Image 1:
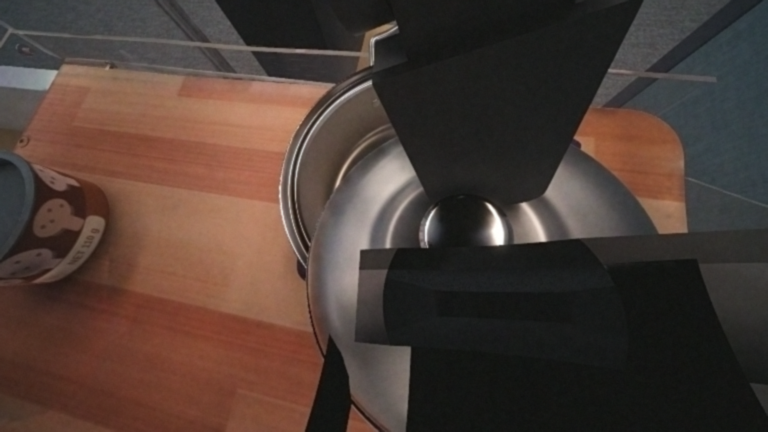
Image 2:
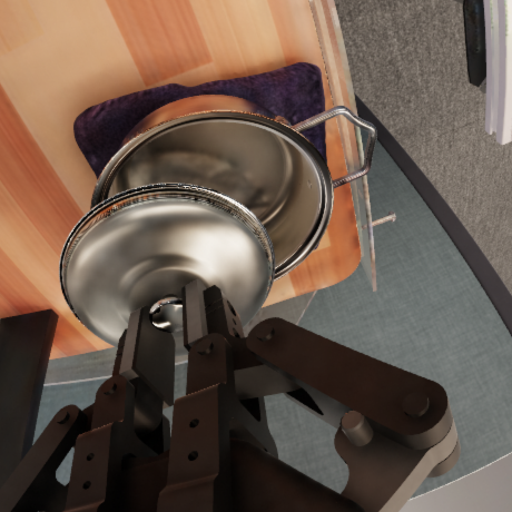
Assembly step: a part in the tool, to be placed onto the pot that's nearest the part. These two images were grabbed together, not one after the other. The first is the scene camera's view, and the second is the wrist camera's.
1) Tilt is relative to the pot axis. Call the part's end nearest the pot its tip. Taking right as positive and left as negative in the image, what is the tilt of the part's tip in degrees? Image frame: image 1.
8°
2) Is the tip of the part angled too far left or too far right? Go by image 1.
Too far right
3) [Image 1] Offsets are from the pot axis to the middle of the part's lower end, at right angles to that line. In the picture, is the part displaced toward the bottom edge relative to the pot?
Yes
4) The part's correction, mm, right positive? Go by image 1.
-10.0 mm
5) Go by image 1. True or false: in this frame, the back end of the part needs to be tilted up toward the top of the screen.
False
